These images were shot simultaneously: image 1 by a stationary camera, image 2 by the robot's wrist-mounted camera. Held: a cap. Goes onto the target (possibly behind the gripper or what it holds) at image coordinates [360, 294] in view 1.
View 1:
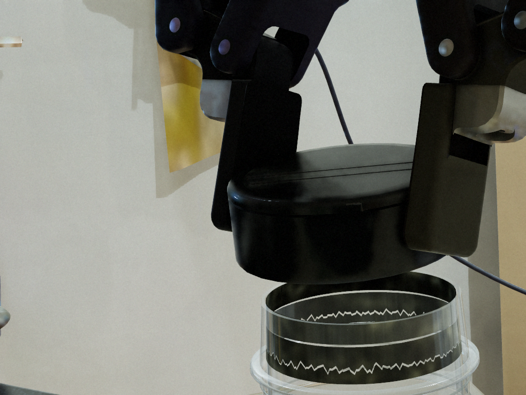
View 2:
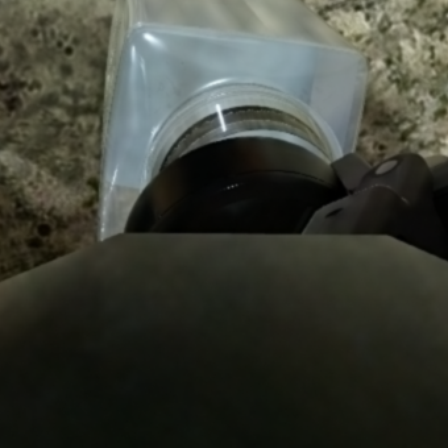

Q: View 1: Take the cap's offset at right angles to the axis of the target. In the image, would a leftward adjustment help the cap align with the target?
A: No

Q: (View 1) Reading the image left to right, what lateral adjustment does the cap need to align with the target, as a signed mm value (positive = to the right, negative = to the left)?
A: +2 mm

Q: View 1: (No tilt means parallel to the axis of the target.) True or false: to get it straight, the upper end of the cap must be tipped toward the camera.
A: False

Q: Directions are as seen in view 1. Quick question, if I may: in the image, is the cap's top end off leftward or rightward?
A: It is off 3° leftward.

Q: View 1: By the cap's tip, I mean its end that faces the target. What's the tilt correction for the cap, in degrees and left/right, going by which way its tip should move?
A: 3° left

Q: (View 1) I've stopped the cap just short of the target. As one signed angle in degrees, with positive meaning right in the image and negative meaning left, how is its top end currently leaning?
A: -3°

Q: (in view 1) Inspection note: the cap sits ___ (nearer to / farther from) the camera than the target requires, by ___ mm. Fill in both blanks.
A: Farther from, 5 mm

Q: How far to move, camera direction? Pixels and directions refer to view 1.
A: 5 mm toward the camera.
